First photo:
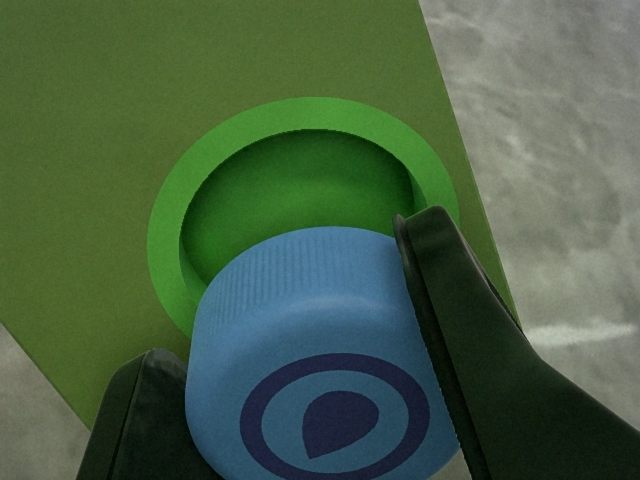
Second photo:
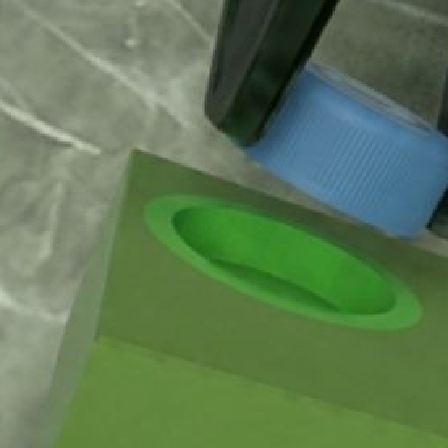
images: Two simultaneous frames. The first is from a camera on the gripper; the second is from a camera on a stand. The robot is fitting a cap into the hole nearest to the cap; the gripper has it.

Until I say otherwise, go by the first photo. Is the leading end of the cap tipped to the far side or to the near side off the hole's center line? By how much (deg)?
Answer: near side, 3 degrees
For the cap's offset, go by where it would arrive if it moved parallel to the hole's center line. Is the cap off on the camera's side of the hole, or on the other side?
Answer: the other side
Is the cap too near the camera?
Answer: No
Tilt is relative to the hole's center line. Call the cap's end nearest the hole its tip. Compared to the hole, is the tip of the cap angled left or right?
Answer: Right.
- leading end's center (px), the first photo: (327, 338)
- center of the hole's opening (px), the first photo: (308, 250)
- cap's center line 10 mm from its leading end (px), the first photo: (332, 397)
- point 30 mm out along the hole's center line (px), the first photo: (351, 399)
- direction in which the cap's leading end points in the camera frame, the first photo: [-0.05, -0.54, 0.84]
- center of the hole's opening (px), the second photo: (286, 258)
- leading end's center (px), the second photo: (323, 179)
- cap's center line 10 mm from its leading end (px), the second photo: (355, 120)
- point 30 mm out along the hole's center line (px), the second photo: (365, 67)
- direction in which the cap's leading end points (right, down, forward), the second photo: [-0.50, 0.86, 0.12]
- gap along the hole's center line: 11 mm
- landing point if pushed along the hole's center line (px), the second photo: (294, 248)
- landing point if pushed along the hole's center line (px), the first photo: (313, 290)
